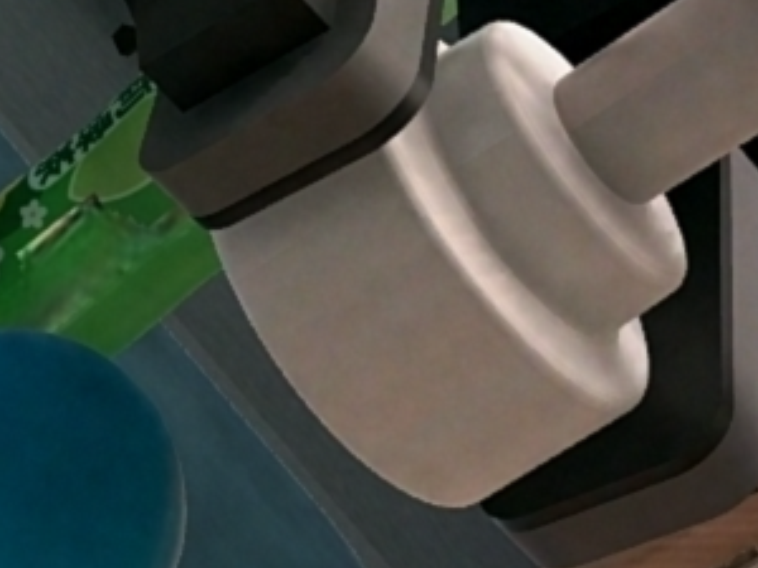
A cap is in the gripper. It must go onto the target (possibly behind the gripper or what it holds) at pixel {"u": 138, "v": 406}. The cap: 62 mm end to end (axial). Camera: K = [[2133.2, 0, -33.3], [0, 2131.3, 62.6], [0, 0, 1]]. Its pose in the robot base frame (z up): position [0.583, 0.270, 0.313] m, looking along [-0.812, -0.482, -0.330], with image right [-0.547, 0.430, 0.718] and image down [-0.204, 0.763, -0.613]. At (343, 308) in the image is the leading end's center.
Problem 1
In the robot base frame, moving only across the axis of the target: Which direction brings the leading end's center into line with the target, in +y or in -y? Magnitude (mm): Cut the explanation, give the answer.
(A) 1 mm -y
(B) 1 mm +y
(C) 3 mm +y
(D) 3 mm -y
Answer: D
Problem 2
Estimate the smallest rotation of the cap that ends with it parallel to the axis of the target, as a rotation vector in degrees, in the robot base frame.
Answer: [5, -5, 0]
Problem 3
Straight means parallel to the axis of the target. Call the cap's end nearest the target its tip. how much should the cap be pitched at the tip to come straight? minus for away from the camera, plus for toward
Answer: +6°
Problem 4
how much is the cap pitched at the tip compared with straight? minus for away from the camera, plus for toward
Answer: -6°
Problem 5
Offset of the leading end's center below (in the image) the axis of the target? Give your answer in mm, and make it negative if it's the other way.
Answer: 4
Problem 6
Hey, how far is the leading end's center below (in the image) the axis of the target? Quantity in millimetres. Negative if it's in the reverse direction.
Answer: 4
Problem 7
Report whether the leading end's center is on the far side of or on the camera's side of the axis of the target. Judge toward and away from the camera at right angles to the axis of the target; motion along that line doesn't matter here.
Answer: Far side
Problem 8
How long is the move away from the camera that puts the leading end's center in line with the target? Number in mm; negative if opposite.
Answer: -2
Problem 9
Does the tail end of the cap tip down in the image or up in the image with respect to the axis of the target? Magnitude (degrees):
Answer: Down, 3 degrees
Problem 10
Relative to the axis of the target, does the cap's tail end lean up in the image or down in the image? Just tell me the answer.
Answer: Down
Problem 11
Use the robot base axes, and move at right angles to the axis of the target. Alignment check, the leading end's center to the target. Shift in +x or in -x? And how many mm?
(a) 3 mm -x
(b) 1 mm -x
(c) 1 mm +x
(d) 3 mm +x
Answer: d
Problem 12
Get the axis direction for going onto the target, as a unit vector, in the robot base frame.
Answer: [0.00, 0.00, -1.00]
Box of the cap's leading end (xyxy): [193, 120, 486, 512]
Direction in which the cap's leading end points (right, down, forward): [-0.70, 0.56, 0.44]
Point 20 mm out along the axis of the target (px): (325, 266)
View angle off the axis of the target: 69 degrees
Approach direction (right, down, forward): [-0.72, 0.61, 0.33]
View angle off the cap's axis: 68 degrees
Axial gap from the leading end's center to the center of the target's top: 19 mm
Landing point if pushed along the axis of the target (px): (170, 437)
